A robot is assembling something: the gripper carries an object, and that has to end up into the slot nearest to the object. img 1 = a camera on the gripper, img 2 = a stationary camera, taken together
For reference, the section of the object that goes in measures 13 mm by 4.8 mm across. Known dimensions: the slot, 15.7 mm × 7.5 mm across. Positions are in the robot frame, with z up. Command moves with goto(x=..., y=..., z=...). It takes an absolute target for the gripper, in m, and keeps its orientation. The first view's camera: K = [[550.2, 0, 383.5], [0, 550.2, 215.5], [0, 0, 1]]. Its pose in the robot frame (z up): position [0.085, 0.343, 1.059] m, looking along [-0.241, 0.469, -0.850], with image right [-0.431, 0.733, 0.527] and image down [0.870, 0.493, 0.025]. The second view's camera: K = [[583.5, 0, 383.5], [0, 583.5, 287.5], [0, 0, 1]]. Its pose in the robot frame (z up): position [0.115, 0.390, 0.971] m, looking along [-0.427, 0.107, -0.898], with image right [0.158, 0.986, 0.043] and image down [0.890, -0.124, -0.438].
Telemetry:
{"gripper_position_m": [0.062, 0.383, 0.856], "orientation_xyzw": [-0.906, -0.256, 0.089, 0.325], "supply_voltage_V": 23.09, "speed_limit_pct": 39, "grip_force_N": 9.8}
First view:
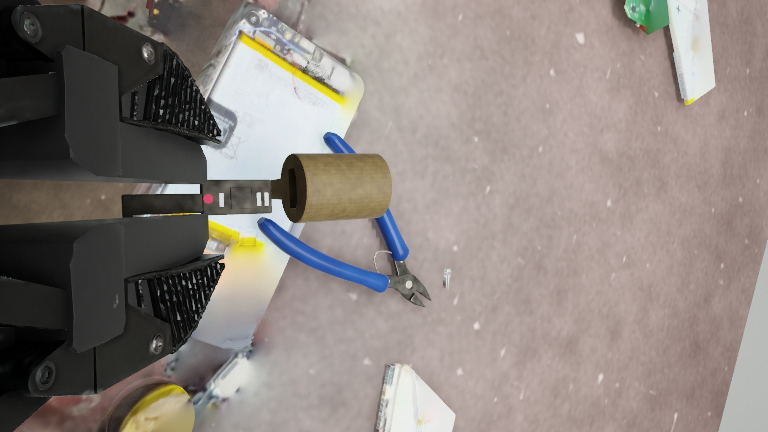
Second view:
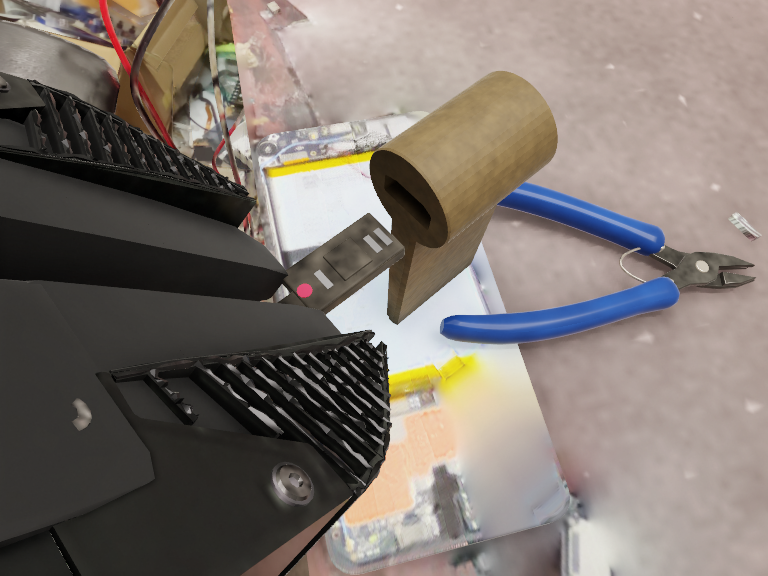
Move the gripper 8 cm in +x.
goto(x=0.142, y=0.383, z=0.856)

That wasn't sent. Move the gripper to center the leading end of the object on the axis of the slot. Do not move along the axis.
goto(x=0.060, y=0.381, z=0.858)
